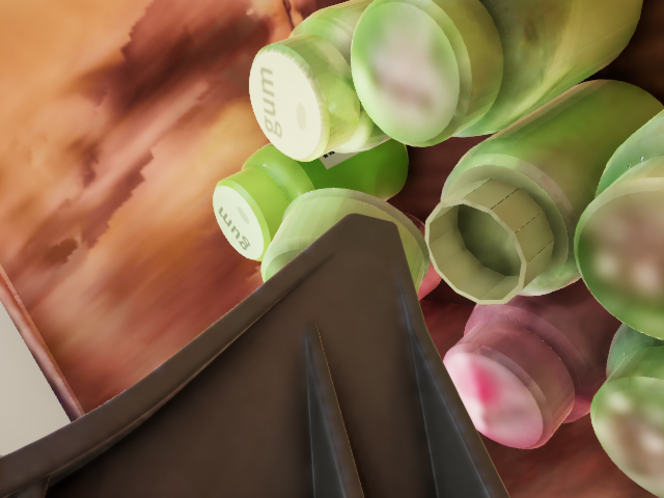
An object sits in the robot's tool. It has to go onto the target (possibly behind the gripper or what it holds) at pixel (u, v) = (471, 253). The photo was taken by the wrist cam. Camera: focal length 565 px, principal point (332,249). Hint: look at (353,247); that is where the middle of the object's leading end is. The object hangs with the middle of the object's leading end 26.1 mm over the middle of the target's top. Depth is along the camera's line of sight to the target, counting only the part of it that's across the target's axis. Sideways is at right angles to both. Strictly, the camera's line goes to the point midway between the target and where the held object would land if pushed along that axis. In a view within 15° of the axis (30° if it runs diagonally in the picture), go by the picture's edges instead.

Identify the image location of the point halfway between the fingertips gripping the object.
(329,263)

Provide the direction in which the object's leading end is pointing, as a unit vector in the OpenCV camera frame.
[0.32, -0.71, 0.63]

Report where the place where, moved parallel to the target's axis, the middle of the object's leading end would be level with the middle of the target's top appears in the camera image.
(417,205)

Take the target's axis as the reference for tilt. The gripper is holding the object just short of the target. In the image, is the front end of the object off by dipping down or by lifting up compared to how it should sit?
up

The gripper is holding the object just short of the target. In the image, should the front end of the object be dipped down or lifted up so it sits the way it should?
down

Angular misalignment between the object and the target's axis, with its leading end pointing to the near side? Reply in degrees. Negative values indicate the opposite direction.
-8

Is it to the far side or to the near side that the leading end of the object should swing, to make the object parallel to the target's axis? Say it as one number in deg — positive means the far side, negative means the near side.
-8

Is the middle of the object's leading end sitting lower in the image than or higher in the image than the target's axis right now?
higher

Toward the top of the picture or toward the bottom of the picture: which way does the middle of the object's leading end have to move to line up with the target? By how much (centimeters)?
1.91 cm down

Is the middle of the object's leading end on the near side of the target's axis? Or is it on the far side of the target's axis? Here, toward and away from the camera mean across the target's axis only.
far side
